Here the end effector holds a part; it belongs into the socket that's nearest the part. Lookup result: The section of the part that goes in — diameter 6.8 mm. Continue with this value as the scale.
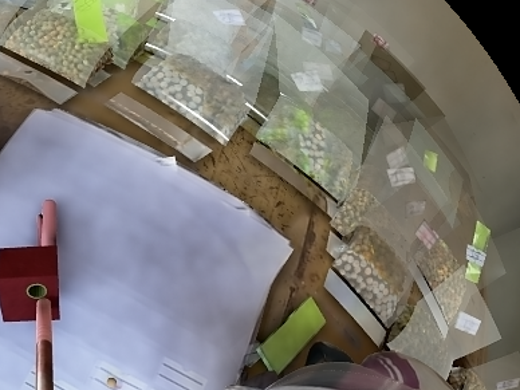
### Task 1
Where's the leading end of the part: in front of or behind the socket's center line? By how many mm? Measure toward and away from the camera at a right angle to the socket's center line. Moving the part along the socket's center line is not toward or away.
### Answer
6.3 mm behind
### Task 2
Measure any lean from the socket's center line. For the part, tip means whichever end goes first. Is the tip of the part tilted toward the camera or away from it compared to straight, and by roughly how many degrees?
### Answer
Away from the camera, 11°
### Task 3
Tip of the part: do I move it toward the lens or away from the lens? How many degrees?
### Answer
Toward the lens, 11°
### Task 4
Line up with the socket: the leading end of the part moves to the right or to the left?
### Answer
Left
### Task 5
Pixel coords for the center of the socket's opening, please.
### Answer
(36, 291)
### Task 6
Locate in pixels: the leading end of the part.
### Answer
(43, 302)
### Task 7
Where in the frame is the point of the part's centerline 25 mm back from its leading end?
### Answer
(44, 336)
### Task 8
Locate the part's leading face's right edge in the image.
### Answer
(50, 302)
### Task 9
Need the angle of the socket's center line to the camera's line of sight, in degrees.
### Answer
45
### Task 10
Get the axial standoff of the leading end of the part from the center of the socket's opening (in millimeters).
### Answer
1.4
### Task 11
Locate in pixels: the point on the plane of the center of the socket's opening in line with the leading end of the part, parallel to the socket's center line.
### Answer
(43, 300)
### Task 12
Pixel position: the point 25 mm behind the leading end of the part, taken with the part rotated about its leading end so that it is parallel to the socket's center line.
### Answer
(43, 343)
